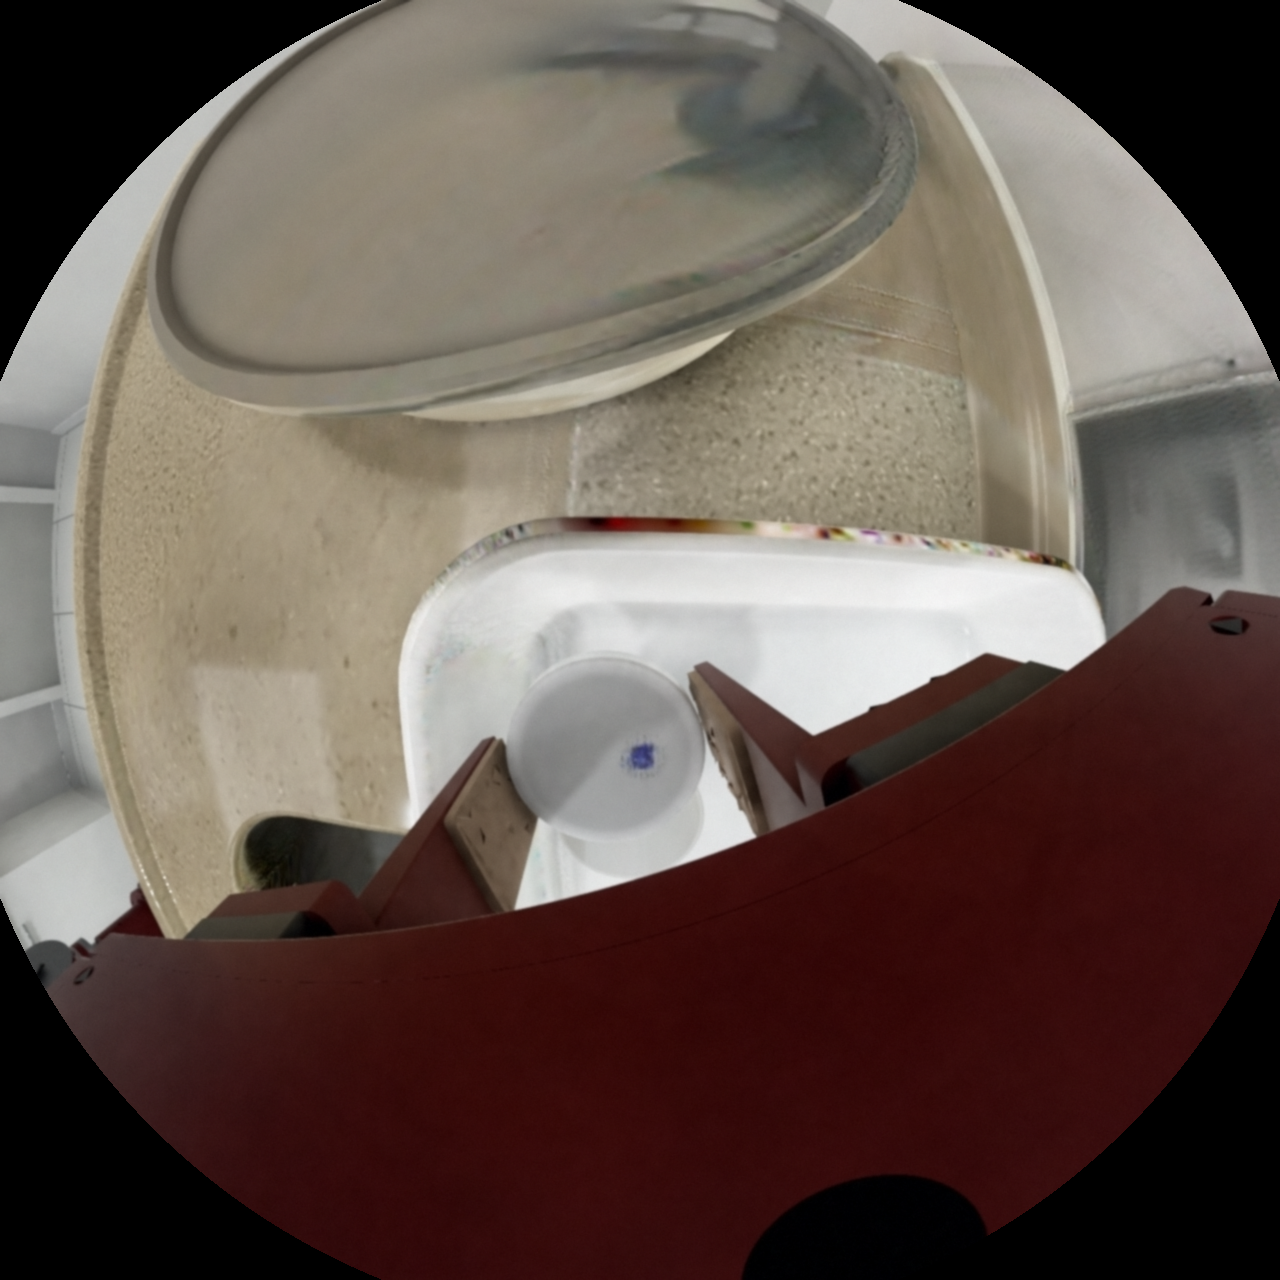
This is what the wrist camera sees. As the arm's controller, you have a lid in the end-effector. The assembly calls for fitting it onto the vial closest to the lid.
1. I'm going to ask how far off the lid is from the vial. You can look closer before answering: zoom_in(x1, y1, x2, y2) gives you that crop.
zoom_in(260, 490, 850, 1080)
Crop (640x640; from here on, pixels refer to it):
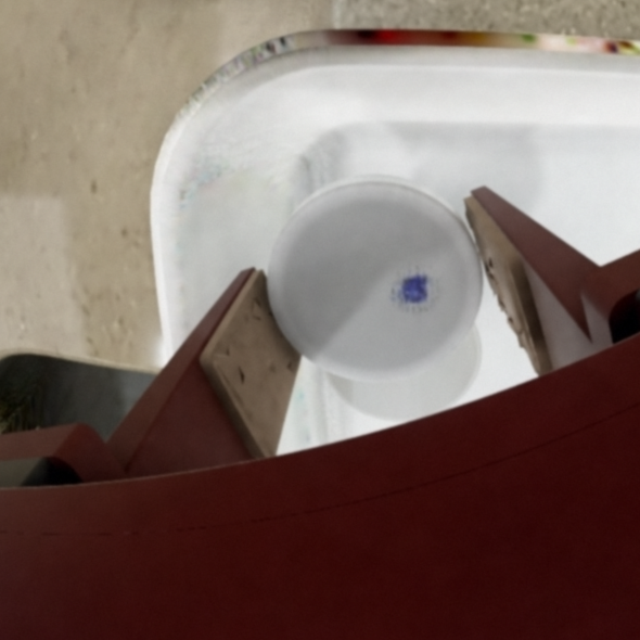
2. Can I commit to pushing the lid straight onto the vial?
No. Shift the lid 5.8 mm right and 25.0 mm away from the camera. Then slide it straight on.
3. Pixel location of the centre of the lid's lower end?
(375, 275)
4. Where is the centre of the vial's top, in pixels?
(401, 358)
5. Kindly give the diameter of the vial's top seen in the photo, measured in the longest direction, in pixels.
163 px
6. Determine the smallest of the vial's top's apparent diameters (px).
136 px
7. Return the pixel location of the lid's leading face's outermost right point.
(477, 273)
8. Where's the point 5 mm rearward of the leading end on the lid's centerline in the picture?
(375, 283)
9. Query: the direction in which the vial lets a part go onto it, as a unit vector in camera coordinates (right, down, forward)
[-0.04, -0.14, 0.99]
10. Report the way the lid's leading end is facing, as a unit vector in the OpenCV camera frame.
[-0.05, -0.13, 0.99]
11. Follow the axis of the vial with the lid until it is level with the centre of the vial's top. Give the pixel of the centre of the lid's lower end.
(376, 262)
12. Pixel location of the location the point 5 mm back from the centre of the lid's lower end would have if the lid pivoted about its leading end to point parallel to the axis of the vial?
(374, 283)
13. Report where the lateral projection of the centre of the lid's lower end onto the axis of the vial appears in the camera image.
(402, 375)
